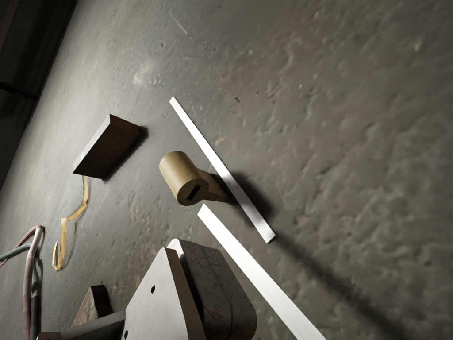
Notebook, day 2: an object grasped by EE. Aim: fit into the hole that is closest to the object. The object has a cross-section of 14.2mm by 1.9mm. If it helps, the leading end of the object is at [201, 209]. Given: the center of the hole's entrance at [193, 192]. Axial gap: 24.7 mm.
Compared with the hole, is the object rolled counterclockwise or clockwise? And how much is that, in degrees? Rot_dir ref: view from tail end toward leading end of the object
Hard to tell from this view: somewhere between 15° clockwise and 14° counterclockwise. A closer look or another angle would help.
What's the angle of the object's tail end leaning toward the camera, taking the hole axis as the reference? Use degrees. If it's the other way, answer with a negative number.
+9
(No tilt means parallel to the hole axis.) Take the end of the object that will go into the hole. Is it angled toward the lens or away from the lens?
Away from the lens
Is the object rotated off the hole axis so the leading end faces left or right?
Left
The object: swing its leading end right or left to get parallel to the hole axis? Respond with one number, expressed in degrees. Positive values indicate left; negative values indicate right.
-5
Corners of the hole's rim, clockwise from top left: [196, 185], [200, 186], [191, 199], [186, 198]
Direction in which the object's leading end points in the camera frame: [-0.55, -0.42, 0.73]
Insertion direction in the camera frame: [-0.52, -0.57, 0.64]
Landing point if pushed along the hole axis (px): [191, 194]
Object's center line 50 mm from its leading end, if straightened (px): [226, 247]
